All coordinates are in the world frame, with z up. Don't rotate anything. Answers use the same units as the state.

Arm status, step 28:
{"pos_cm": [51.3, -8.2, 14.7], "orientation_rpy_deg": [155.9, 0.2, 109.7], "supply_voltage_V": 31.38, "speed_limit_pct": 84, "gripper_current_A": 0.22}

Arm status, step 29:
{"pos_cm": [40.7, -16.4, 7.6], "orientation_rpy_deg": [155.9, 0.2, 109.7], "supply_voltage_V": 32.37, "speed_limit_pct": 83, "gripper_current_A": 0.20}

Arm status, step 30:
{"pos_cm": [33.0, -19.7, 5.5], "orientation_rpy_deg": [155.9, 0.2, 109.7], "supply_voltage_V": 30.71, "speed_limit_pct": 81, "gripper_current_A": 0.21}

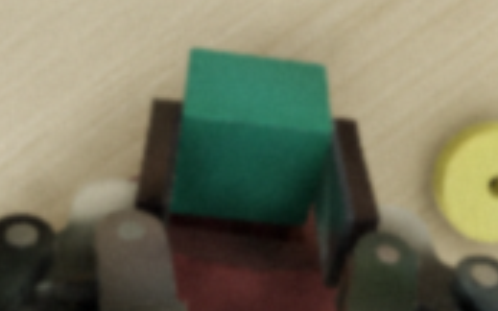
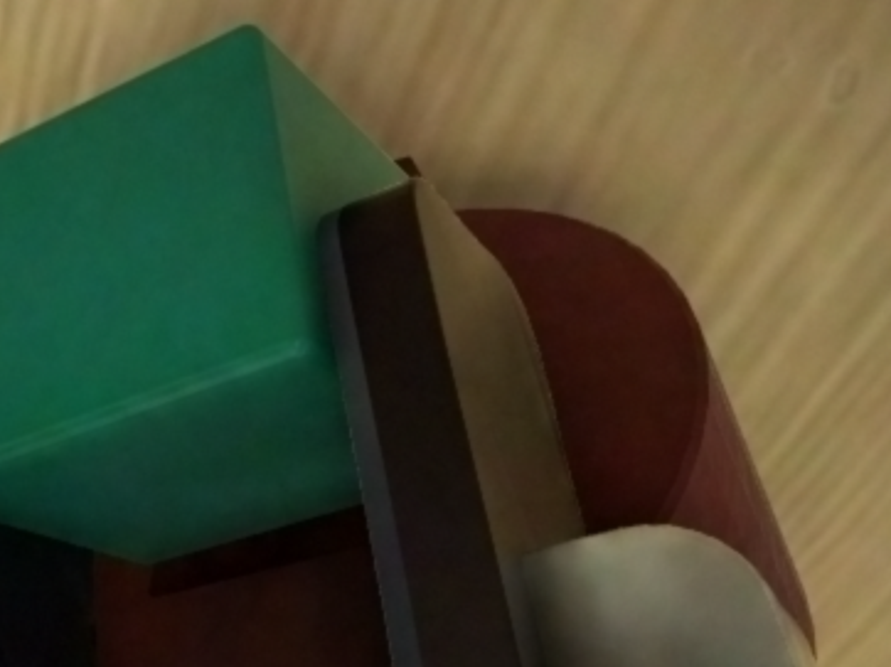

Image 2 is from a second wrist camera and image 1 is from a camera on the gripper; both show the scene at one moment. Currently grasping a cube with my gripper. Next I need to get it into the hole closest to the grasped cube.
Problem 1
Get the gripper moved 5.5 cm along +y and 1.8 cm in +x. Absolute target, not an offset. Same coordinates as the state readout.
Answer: [34.8, -14.2, 5.5]
